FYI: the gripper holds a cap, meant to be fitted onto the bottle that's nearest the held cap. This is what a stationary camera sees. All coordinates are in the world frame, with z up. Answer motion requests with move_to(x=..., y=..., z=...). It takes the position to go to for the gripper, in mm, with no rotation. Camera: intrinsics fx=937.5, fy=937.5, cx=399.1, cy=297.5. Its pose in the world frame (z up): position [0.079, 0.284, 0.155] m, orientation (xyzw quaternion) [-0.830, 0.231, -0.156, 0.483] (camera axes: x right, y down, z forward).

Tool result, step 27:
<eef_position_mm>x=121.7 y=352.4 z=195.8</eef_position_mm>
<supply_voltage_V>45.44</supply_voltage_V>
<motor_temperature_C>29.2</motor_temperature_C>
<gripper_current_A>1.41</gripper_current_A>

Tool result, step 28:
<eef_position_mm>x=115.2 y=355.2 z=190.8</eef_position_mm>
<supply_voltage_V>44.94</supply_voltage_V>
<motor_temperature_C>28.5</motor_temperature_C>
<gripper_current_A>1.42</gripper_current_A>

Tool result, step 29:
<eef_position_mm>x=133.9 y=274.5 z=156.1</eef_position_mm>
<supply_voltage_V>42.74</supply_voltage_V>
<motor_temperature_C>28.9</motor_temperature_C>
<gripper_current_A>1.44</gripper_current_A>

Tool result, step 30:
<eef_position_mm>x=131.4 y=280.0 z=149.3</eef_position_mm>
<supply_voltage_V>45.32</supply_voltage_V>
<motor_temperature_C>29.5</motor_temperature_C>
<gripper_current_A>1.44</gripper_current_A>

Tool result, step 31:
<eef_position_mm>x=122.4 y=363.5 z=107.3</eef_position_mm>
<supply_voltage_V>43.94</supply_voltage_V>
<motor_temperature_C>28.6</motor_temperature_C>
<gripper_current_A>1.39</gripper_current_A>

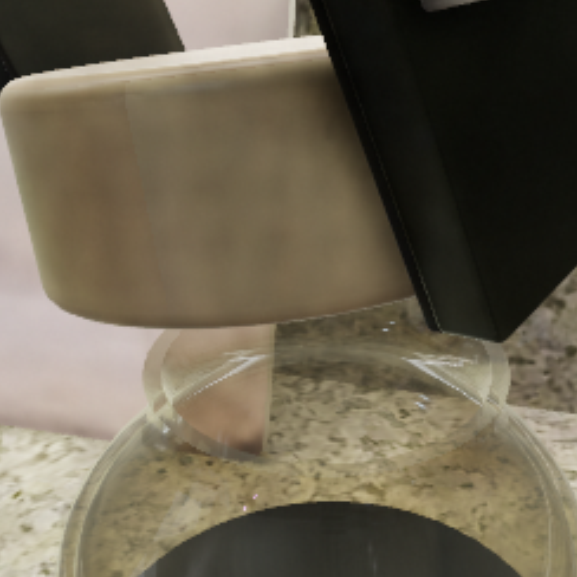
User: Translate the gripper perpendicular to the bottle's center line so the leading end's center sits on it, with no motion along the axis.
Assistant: move_to(x=126.0, y=362.9, z=107.3)
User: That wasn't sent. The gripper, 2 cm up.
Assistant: move_to(x=122.4, y=363.5, z=127.3)
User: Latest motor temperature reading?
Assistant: 28.6 C
